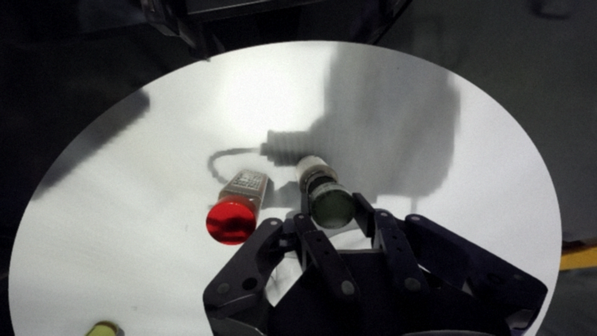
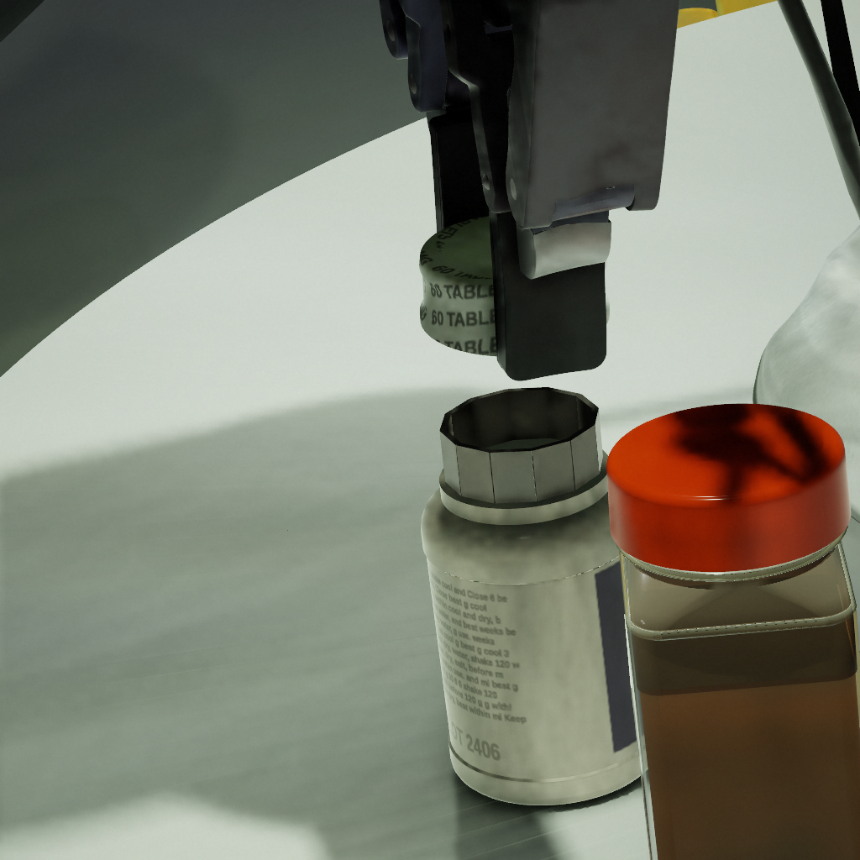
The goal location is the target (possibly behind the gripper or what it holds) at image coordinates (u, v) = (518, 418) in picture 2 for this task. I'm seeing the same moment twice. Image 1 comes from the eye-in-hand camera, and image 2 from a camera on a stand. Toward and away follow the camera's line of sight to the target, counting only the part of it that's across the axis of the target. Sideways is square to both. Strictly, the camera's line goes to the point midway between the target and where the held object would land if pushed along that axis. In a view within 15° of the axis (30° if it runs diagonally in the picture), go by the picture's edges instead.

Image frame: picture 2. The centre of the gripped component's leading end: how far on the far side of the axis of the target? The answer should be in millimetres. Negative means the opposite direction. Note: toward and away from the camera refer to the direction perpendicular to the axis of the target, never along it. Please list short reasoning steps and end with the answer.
Picture 2: leading end at (514, 315), target at (518, 418)
Picture 1: leading end at (330, 202), target at (323, 191)
Let g be the gap along the axis, d the offset away from picture 2's camera, and s the offset to the right in picture 2
s ≈ 1.6 mm
In picture 2 it looks 21.3 mm out along the axis: 0.92 g + 0.4 d = 21.3
In picture 1 it looks 0.2 mm across the axis (right is positive): 0.73 d - 0.69 s = 0.2
Solving: g = 22.4 mm, d = 1.8 mm
=> 1.8
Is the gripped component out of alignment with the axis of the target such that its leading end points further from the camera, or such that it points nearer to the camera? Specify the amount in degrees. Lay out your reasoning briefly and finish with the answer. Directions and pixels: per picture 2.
If it were straight, the gripped component would be seen about 68° from end-on
It's seen about 65° from end-on
Its back end leans 68 - 65 = 3° nearer to the camera, so its leading end points further from the camera
=> 3 degrees further
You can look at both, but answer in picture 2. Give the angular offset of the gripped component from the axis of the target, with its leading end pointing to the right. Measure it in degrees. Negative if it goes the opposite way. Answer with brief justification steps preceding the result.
Leading end at (514, 315)
10 mm back along its center line: (513, 271)
If it were straight, that would be at (509, 270)
The difference has a component of 3.7 px to the right
At about 4.85 px/mm, that's 3.7 / 4.85 = 0.8 mm
Its back end leans asin(0.8 / 10) = 5° that way, so its leading end points to the left
=> -5
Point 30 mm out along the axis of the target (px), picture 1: (331, 203)
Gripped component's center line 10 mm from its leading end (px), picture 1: (332, 207)
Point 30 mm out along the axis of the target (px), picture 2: (503, 285)
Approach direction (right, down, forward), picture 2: [0.12, 0.91, 0.40]
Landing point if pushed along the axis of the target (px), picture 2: (526, 414)
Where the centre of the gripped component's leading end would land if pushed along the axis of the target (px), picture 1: (324, 193)
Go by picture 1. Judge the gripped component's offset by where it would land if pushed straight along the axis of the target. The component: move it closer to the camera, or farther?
Closer
